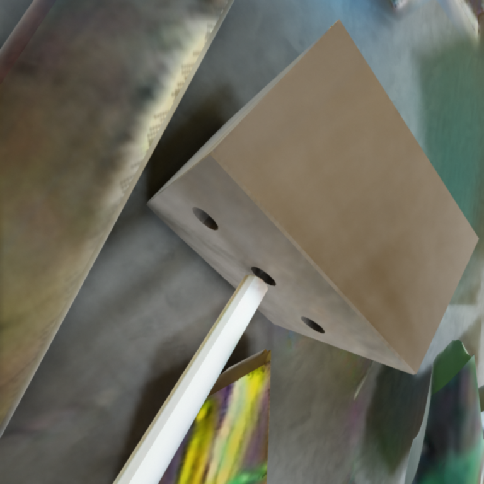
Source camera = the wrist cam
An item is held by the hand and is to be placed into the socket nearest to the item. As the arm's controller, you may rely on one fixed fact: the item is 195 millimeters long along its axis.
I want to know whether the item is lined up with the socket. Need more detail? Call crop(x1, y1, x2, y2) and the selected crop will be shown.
crop(160, 250, 310, 400)
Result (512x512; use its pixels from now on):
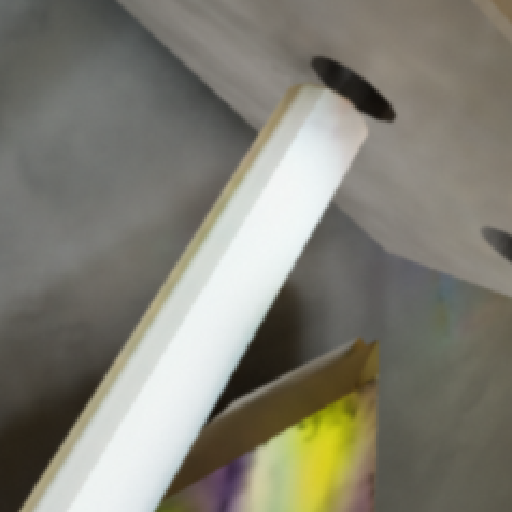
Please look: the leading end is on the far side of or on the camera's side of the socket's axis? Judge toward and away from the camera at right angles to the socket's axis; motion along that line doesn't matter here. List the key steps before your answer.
Leading end at (329, 108), socket at (352, 89)
Gap along the axis ≈ 1.7 mm
Pushed straight in, it lands at (340, 93)
Its miss has a component of 10.5 px away from the camera
Scale that way ≈ 3.3 px/mm
Offset = 10.5 / 3.3 = 3.2 mm
Answer: far side
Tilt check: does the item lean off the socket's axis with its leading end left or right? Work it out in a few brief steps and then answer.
Leading end at (329, 108)
30 mm back along its center line: (137, 428)
If it were straight, that would be at (106, 412)
The difference has a component of 34.1 px right
At about 13.62 px/mm, that's 34.1 / 13.62 = 2.5 mm
Its back end leans asin(2.5 / 30) = 5° that way, so its leading end points left
Answer: left
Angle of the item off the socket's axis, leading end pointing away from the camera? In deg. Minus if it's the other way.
13
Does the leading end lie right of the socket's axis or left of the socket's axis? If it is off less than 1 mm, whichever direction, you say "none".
none
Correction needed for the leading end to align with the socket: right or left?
right
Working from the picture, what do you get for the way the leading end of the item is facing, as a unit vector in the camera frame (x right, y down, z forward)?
[0.48, -0.69, 0.54]
